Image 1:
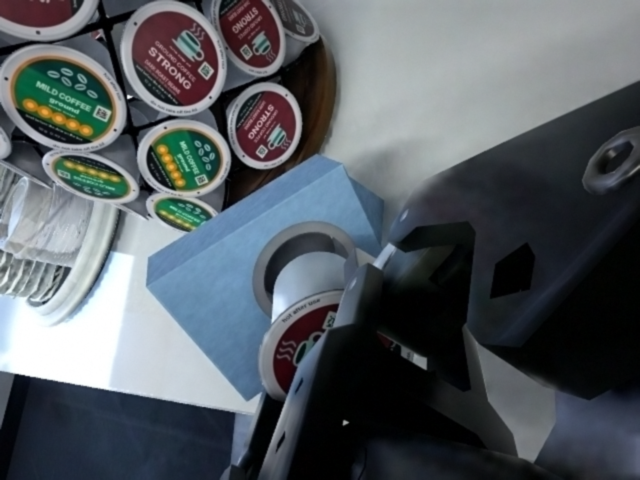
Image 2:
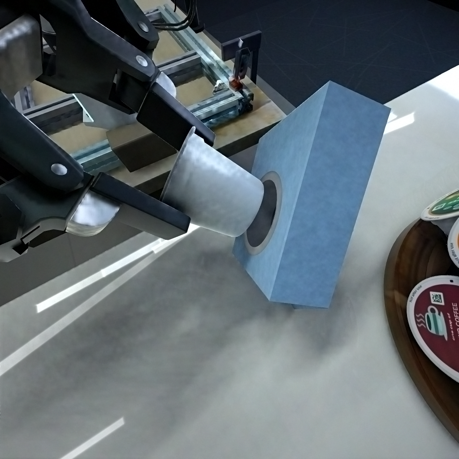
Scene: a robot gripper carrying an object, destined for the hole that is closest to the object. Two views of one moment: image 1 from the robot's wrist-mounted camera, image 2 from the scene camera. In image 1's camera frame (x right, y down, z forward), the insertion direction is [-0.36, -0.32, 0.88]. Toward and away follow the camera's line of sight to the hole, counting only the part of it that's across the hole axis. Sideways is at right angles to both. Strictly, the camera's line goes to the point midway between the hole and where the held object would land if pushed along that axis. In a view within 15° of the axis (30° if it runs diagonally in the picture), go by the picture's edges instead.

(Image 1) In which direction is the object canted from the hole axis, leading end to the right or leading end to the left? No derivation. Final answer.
Right
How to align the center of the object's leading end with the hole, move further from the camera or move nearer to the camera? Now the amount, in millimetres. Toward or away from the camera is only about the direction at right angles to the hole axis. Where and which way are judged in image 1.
Nearer, 3.1 mm
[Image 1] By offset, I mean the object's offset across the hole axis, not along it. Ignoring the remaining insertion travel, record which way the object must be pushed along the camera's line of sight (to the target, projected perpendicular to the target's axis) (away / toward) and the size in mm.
Toward, 3.1 mm
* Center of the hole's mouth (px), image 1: (309, 276)
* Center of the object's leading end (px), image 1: (317, 289)
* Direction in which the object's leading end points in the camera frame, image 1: [-0.15, -0.38, 0.91]
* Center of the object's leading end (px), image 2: (246, 209)
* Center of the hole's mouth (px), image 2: (259, 213)
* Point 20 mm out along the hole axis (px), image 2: (226, 205)
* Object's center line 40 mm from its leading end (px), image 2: (181, 177)
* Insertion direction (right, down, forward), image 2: [0.95, 0.20, 0.23]
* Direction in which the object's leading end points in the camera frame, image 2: [0.87, 0.38, 0.30]
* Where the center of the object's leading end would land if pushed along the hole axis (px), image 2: (257, 212)
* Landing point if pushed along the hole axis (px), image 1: (311, 282)
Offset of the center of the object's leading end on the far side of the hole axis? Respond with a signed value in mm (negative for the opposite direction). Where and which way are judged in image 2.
3.2
